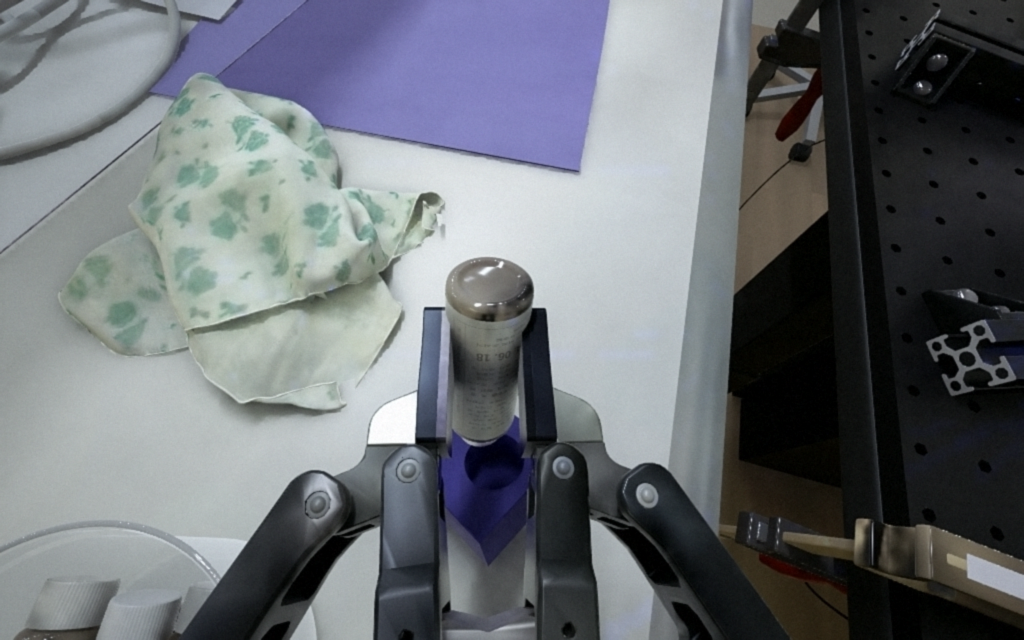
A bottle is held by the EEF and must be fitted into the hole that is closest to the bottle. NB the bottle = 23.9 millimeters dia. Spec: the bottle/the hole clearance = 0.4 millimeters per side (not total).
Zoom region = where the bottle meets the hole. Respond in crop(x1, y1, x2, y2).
crop(310, 130, 680, 500)
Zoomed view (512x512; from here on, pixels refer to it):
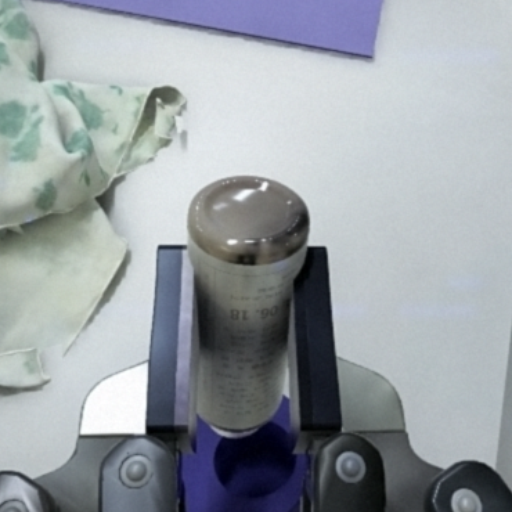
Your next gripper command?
Tilt the bottle's tail end 9.9° left, pivoting on its leading end. Shift the bottle 2.4 mm right and 1.7 mm toward the camera. Then guide it straight in.
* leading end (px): (235, 411)
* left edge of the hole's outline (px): (214, 468)
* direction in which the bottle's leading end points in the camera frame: [-0.09, 0.72, 0.69]
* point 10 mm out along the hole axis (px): (251, 439)
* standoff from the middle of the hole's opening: 23.2 mm
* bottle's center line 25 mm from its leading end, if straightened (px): (221, 354)
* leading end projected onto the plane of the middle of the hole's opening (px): (245, 454)
